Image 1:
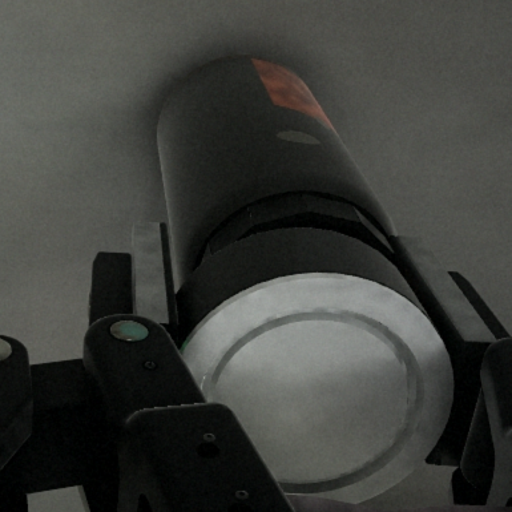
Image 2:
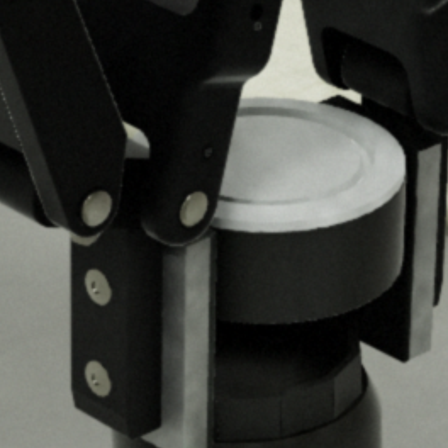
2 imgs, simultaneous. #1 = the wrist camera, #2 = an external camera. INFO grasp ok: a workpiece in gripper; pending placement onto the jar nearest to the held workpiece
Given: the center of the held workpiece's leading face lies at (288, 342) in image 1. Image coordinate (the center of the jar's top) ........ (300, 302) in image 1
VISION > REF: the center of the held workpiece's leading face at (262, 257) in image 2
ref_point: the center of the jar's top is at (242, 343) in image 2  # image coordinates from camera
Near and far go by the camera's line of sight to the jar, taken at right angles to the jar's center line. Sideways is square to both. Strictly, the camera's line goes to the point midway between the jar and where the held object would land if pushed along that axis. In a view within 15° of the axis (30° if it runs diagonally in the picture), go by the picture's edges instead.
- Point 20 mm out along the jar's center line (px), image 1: (325, 372)
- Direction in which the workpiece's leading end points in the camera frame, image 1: [0.03, -0.41, 0.91]
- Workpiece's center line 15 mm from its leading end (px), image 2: (264, 166)
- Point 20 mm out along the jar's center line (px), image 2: (237, 222)
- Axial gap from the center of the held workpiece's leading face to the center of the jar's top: 12.8 mm
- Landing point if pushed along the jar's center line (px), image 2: (265, 334)
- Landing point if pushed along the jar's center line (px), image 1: (275, 300)
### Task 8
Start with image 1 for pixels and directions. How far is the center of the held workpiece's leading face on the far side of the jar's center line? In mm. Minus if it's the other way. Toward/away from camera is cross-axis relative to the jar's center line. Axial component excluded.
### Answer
-2.1
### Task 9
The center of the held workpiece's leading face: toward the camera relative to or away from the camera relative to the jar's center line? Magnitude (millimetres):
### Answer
Toward, 2.1 mm
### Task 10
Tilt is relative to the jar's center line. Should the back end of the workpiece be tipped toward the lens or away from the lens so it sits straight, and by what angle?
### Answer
Away from the lens, 3°
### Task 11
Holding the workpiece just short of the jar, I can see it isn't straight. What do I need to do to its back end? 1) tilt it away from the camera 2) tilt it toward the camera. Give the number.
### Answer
1
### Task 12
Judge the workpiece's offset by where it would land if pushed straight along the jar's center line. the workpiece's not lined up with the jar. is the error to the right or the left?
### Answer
to the left
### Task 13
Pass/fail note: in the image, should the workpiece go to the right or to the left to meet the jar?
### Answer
To the right
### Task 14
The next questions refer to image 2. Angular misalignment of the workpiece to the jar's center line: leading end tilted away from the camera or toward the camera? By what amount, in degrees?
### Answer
Away, 2°
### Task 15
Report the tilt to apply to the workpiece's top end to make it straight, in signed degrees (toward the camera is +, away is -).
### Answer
-2°
